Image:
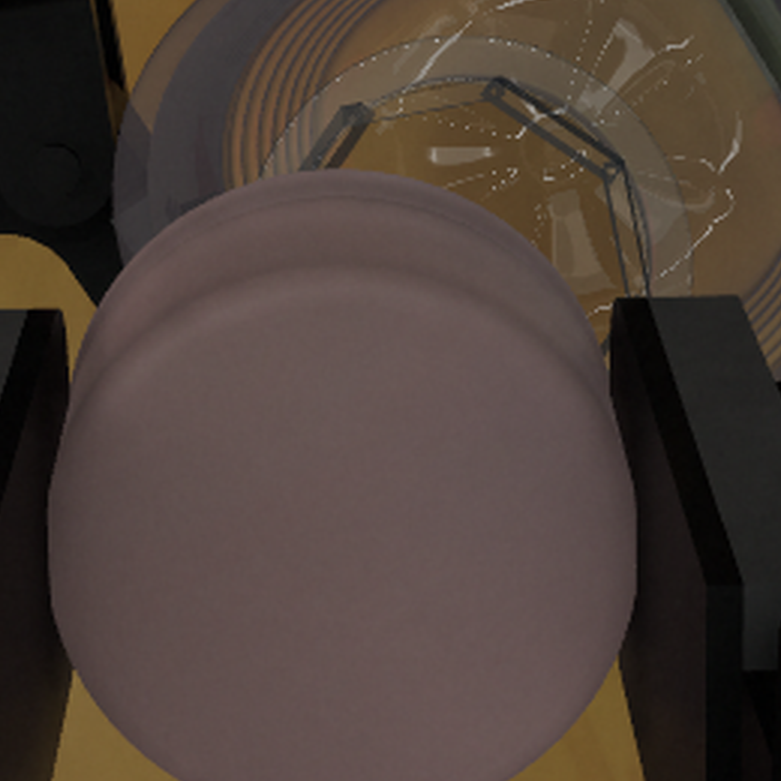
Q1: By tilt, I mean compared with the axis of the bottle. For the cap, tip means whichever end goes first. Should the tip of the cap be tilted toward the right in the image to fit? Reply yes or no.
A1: yes
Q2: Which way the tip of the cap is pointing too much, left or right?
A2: It points too much to the left.
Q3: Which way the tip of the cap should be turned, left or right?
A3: It should be turned to the right.
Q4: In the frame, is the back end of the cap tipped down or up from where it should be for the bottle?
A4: down
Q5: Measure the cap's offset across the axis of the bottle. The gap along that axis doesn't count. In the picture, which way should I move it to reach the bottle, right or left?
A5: right
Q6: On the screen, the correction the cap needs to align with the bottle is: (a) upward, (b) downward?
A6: (a) upward
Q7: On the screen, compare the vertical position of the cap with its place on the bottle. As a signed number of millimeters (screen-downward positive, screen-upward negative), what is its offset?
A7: +7.2 mm
